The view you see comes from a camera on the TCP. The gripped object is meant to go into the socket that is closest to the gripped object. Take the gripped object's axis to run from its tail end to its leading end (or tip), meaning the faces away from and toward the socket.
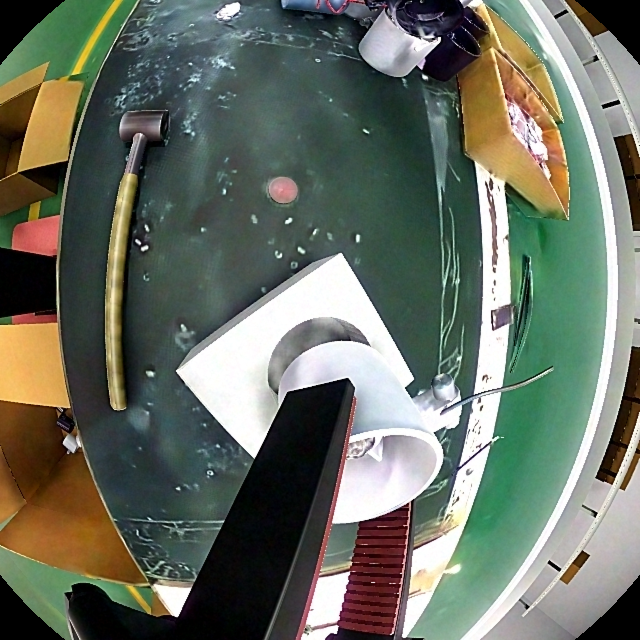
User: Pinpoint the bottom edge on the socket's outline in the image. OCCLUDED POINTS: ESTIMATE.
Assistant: [323, 423]
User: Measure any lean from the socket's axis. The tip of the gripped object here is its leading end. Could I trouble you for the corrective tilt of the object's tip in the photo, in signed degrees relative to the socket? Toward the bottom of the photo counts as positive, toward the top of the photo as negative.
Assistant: +17°
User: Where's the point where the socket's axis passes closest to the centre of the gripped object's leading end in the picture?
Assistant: [331, 379]
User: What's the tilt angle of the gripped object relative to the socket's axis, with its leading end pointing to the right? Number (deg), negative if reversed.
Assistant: 8
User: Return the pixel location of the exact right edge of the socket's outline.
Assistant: [374, 367]
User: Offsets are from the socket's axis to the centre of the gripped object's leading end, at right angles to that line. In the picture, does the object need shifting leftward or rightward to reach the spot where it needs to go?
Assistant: It needs shifting leftward.
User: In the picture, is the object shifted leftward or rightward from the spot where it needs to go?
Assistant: It's shifted rightward.
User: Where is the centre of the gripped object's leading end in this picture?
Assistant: [336, 391]
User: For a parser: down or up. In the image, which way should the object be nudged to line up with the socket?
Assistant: up
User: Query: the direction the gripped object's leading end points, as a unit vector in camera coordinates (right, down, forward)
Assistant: [-0.14, -0.39, 0.91]
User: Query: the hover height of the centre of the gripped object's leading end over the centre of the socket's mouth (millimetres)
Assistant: 10.7 mm
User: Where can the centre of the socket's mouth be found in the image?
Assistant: [324, 373]
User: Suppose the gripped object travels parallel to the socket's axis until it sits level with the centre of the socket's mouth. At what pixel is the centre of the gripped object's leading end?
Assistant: [329, 384]
